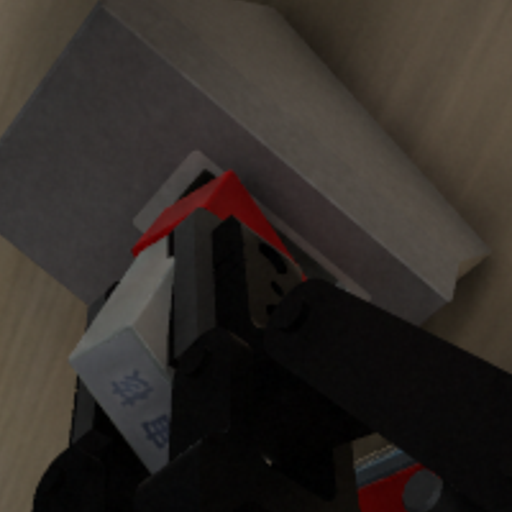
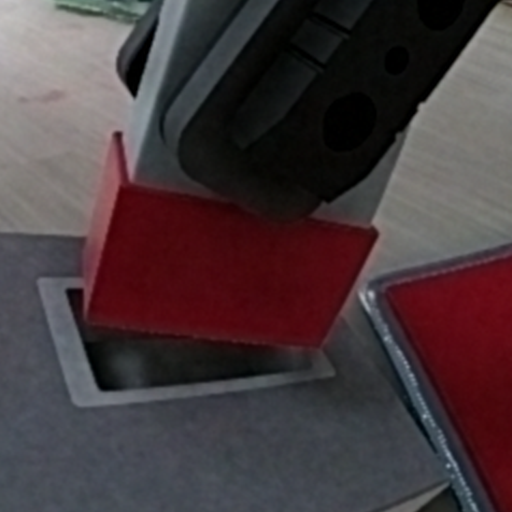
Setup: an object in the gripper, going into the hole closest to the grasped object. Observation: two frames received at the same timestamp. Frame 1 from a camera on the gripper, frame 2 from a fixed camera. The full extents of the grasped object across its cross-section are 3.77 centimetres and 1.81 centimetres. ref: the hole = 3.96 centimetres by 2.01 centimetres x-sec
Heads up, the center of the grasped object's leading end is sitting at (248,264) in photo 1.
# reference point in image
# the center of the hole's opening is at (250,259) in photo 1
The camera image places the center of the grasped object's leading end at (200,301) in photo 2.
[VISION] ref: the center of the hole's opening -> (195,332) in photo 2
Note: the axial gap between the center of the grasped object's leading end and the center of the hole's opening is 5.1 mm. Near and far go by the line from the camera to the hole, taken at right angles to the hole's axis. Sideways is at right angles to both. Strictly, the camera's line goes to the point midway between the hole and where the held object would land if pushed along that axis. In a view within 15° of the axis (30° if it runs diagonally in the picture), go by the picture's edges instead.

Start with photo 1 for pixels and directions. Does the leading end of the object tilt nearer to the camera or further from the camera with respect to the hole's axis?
further

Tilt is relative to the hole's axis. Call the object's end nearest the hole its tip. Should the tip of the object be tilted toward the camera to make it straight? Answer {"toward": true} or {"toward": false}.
{"toward": true}

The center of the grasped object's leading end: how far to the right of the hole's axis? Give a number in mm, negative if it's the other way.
0

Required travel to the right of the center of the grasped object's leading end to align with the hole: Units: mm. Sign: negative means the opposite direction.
0

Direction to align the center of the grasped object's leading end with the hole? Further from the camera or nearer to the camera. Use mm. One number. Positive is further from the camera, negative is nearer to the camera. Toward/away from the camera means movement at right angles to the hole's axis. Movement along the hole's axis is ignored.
2

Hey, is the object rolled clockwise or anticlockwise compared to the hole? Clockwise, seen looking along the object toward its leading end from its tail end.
clockwise

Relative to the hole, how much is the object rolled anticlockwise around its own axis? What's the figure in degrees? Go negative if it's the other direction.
-16
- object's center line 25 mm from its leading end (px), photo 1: (220,316)
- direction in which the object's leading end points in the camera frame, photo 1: [0.22, -0.37, 0.90]
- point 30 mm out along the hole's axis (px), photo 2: (278,183)
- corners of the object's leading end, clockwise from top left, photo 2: (82,251), (289,283), (322,350), (84,323)
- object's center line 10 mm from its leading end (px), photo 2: (220,249)
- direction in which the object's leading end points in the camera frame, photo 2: [-0.27, 0.86, 0.43]
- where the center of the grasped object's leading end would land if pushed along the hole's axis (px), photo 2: (189,323)
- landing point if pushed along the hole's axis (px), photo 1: (254,252)
